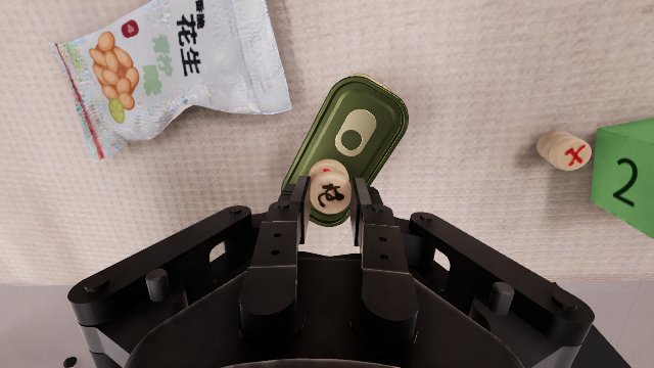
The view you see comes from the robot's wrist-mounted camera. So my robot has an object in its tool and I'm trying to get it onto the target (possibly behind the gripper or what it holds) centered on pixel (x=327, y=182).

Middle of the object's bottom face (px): (330, 189)
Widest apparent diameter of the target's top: 39 px
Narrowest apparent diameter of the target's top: 36 px
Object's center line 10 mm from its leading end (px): (330, 196)
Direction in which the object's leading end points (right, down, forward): [0.02, -0.36, 0.93]
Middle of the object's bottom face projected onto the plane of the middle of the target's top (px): (331, 187)
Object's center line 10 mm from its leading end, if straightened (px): (328, 196)
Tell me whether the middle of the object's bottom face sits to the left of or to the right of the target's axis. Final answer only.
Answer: Right
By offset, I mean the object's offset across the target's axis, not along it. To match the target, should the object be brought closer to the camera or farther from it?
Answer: Closer
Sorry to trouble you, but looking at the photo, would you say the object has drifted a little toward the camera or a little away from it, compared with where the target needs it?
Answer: away
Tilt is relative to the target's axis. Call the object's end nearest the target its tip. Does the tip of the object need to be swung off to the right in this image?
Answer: Yes.
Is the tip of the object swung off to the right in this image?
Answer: No.
